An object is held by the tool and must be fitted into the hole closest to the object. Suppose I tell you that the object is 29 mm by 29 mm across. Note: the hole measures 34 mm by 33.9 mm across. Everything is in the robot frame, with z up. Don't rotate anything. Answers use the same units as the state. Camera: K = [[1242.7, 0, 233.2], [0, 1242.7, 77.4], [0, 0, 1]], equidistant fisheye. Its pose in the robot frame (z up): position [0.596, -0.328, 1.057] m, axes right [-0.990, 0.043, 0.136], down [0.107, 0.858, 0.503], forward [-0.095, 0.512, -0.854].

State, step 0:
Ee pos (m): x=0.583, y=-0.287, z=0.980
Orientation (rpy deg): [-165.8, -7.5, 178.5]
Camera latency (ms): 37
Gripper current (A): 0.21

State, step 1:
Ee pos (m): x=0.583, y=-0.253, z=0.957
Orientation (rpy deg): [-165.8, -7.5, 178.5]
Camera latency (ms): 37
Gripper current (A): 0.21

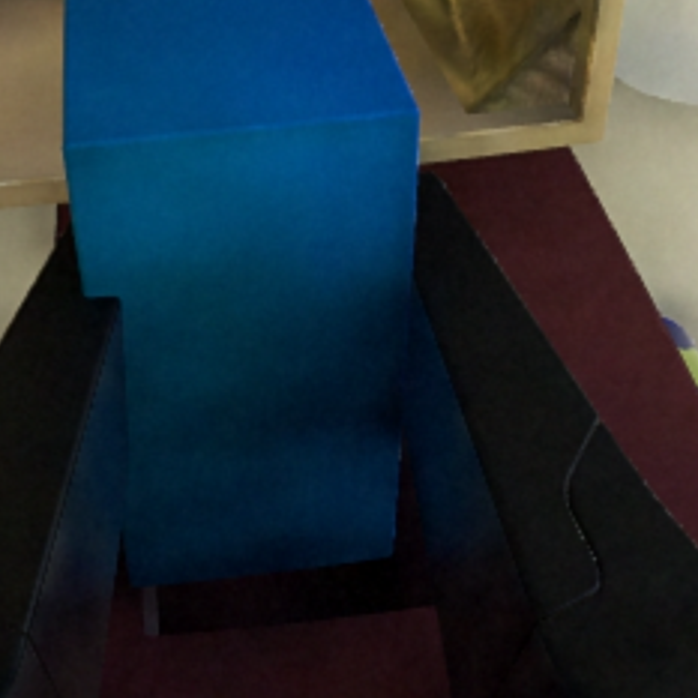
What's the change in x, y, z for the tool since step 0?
x=0.000, y=0.034, z=-0.023
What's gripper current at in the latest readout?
0.21 A
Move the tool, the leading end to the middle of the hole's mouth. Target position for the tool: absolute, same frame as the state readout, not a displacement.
x=0.579, y=-0.250, z=0.960
